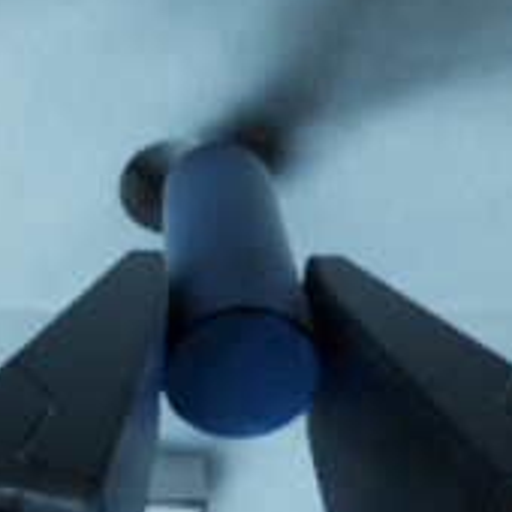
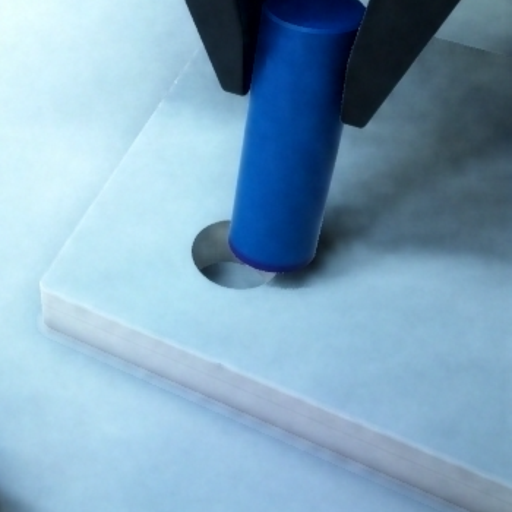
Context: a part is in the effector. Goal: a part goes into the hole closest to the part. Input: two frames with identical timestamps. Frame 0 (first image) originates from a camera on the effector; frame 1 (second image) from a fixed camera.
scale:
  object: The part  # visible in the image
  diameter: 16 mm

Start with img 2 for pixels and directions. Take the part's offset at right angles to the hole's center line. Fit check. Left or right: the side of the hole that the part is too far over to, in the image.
Right
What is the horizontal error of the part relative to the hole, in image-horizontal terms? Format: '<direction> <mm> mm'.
right 6.1 mm
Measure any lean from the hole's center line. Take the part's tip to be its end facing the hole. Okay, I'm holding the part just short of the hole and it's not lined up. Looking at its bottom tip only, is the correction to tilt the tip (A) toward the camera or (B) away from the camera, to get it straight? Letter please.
B
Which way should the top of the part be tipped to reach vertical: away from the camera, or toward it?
toward
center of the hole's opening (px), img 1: x=176, y=188
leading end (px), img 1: x=218, y=192
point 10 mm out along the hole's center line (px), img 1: x=179, y=226
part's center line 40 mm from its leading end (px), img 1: x=236, y=332
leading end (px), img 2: x=271, y=245
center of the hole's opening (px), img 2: x=236, y=253
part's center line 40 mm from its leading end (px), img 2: x=306, y=58
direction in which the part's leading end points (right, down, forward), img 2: [0.01, 0.78, 0.62]
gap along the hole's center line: 3.5 mm
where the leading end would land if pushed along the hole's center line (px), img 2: x=268, y=257
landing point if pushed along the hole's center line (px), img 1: x=216, y=180
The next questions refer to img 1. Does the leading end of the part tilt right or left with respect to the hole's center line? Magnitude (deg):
right, 1.1°
